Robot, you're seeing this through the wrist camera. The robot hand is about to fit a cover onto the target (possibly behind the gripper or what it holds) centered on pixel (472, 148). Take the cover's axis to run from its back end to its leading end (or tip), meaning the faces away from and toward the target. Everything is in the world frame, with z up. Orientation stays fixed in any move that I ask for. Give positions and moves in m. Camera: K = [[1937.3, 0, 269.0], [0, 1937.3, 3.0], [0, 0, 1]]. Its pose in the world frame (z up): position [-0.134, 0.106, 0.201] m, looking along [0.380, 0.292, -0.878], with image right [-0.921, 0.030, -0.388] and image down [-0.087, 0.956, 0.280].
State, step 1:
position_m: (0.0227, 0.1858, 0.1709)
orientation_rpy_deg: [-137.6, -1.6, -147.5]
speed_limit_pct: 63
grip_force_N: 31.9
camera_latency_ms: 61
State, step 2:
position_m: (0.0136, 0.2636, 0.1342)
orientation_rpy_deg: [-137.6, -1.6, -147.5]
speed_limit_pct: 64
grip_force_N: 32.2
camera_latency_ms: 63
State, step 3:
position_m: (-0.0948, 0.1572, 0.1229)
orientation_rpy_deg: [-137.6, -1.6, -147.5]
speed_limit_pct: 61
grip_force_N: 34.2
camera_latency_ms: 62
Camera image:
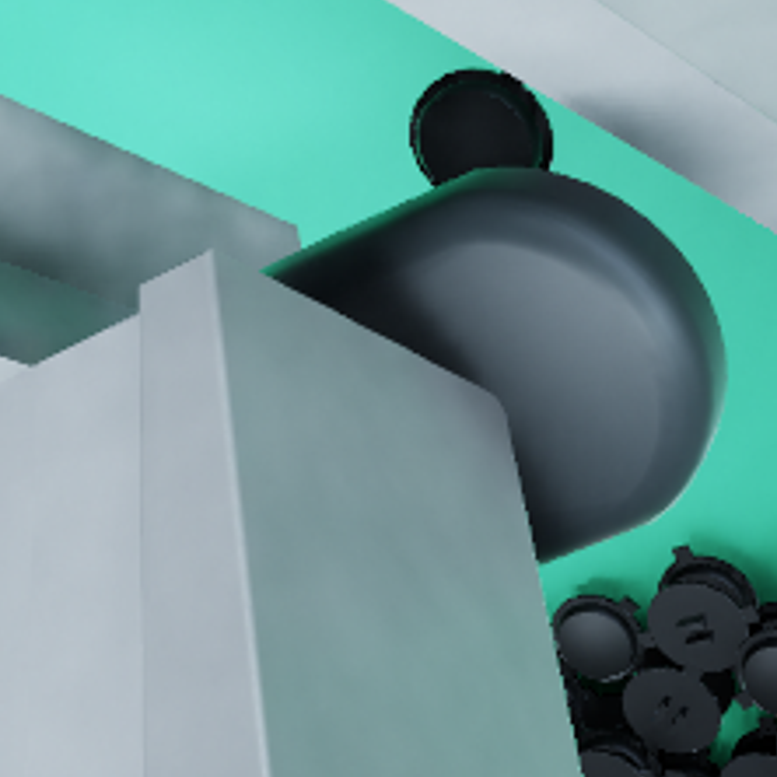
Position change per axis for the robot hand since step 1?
(-0.1175, -0.0286, -0.0480)
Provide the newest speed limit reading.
61%
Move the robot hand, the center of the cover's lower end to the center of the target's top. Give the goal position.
(-0.0892, 0.1558, 0.0830)
